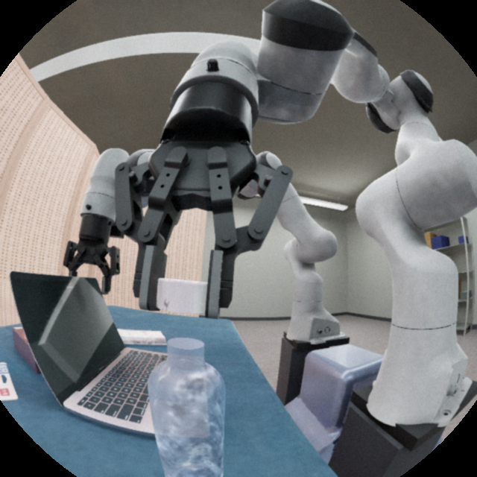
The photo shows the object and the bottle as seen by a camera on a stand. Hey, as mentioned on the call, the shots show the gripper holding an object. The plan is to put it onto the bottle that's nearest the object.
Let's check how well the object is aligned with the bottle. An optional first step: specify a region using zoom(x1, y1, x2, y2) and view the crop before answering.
zoom(100, 270, 250, 420)
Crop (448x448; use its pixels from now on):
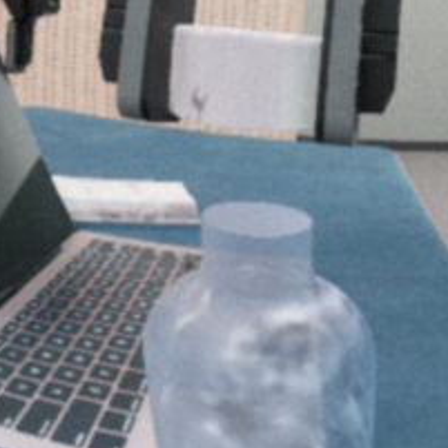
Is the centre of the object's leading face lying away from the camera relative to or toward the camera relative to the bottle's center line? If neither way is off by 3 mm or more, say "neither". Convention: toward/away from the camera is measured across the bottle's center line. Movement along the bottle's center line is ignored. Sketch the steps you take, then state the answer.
Leading end at (247, 115), bottle at (257, 217)
Gap along the axis ≈ 27.3 mm
Pushed straight on, it lands at (244, 239)
Its miss has a component of 22.5 px toward the camera
Scale that way ≈ 1.46 px/mm
Offset = 22.5 / 1.46 = 15.4 mm
=> Toward
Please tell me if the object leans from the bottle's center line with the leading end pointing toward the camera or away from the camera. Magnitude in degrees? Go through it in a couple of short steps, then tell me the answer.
If it were straight, the object would be seen about 81° from end-on
It's seen about 80° from end-on
Its upper end leans 81 - 80 = 1° toward the camera, so its leading end points away from the camera
=> Away, 1 degree
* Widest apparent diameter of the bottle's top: 112 px
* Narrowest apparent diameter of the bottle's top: 34 px
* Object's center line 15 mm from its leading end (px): (252, 43)
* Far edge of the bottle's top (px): (257, 201)
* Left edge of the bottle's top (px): (201, 213)
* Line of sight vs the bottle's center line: 71 degrees
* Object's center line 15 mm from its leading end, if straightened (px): (251, 43)
